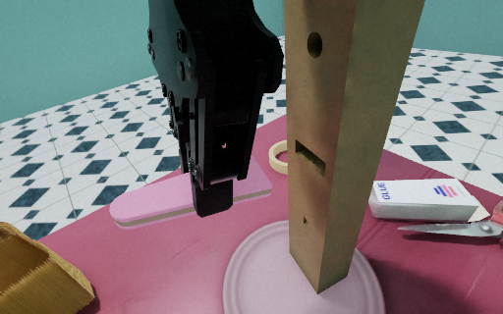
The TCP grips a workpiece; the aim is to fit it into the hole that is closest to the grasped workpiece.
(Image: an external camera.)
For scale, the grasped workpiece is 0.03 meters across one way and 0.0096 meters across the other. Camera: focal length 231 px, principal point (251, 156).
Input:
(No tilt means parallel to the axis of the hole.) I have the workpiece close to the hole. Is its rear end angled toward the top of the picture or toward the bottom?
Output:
Top
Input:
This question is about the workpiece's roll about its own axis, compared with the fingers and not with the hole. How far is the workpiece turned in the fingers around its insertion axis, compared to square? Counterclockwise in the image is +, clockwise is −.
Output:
-14°
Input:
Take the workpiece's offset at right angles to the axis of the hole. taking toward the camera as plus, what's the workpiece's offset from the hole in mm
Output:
+2.3 mm
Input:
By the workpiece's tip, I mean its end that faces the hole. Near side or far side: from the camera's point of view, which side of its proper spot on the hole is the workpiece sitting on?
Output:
Near side
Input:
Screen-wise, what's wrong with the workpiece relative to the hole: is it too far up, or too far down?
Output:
It's too far up on the screen.
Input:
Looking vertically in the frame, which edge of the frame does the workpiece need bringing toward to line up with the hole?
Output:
The bottom edge
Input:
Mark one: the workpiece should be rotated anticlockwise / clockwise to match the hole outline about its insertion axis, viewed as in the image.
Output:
anticlockwise
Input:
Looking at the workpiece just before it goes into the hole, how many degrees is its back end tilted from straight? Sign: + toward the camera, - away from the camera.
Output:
+6°
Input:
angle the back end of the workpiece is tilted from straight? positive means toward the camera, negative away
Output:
+6°
